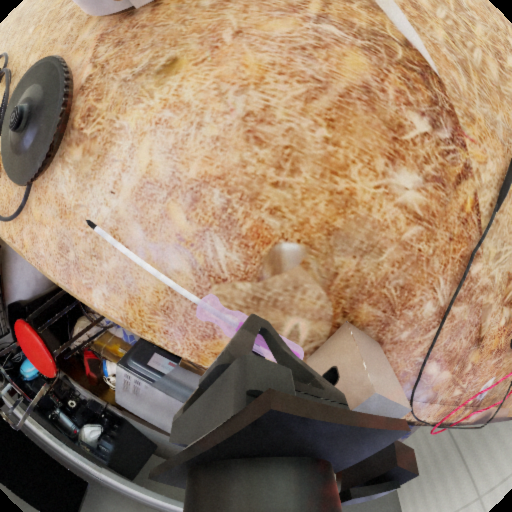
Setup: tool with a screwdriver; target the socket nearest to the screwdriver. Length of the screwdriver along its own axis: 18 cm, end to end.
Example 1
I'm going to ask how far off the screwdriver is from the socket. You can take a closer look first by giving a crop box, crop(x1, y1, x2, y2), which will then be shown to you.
crop(230, 310, 350, 430)
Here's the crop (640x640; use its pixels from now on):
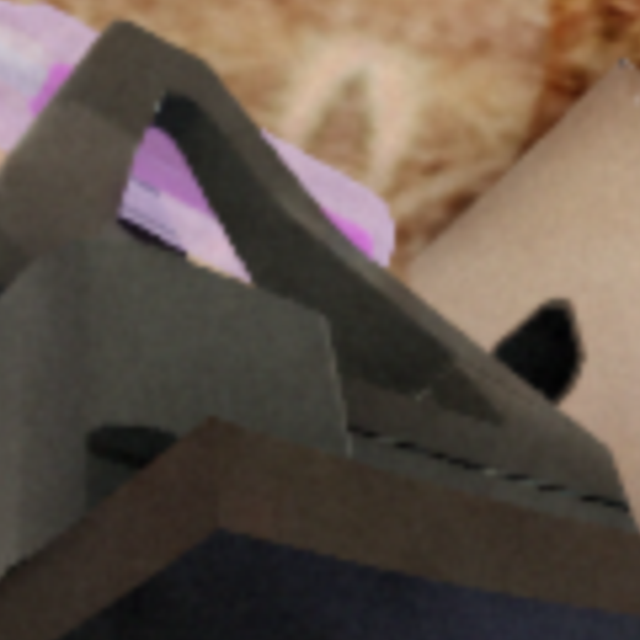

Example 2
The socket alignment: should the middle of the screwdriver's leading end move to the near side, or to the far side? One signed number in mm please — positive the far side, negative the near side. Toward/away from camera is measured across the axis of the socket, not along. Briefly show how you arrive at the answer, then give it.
Leading end at (366, 265), socket at (529, 369)
Gap along the axis ≈ 28.1 mm
Pushed straight in, it lands at (515, 346)
Its miss has a component of 23.1 px to the far side
Scale that way ≈ 3.95 px/mm
Offset = 23.1 / 3.95 = 5.8 mm
Final answer: -5.8

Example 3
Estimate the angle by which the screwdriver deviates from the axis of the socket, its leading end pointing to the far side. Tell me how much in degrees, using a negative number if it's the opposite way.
1

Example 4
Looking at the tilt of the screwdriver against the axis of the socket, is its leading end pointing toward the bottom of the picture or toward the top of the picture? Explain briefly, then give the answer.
Leading end at (366, 265)
50 mm back along its center line: (47, 89)
If it were straight, that would be at (53, 77)
The difference has a component of 13.2 px toward the bottom of the picture
At about 8.02 px/mm, that's 13.2 / 8.02 = 1.6 mm
Its rear end leans asin(1.6 / 50) = 2° that way, so its leading end points toward the top of the picture
Final answer: up

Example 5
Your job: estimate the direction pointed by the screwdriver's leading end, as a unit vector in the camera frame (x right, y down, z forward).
[0.83, 0.55, 0.11]
